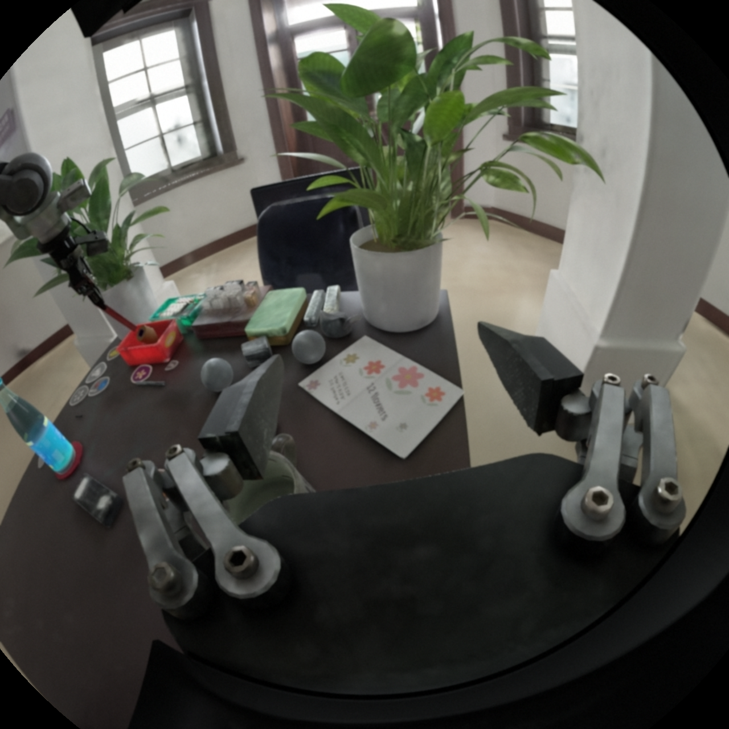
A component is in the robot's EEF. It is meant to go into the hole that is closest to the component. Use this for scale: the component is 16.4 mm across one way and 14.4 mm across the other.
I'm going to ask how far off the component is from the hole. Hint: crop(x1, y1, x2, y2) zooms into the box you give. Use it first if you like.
crop(80, 280, 180, 380)
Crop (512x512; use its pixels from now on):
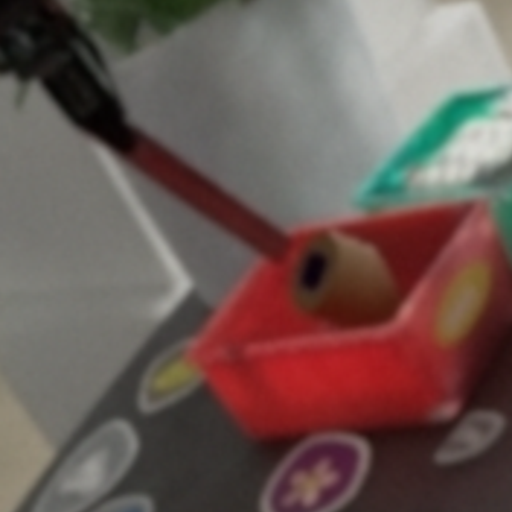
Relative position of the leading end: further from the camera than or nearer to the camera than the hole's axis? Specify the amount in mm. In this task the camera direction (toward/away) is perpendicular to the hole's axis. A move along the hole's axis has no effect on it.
Unclear from this view: probably between 2.0 mm nearer and 10.0 mm further. A closer look or another angle would help.
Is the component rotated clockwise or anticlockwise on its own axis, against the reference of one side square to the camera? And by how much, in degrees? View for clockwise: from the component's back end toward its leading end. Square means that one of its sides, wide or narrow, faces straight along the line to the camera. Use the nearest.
Unclear from this view: probably between 3 degrees clockwise and 33 degrees anticlockwise. I'd look again from closer, or from another side.
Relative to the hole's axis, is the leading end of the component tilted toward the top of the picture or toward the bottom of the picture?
down
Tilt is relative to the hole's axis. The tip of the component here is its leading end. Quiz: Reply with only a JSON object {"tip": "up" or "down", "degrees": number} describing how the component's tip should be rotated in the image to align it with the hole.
{"tip": "up", "degrees": 9}
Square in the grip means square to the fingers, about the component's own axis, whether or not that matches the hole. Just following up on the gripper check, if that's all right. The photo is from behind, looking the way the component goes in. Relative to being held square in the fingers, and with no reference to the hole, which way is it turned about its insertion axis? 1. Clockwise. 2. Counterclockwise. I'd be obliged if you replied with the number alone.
2
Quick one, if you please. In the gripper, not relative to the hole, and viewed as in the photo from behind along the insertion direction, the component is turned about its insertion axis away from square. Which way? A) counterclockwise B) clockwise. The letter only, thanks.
A
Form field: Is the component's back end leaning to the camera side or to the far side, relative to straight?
The back end leans 8° to the camera side.
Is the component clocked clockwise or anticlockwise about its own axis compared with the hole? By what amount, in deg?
Can't tell exactly from this view: somewhere between 24 degrees clockwise and 12 degrees anticlockwise. I'd look again from closer, or from another side.
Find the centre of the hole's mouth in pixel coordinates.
[313, 271]
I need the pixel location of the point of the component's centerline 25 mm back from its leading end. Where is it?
[243, 222]
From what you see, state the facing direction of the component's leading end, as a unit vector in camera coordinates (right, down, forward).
[0.09, 0.33, 0.94]
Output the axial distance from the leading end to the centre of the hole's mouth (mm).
19.9
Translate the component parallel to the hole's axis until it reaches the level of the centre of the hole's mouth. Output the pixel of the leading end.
[312, 261]
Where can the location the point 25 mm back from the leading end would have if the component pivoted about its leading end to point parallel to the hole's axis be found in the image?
[236, 229]
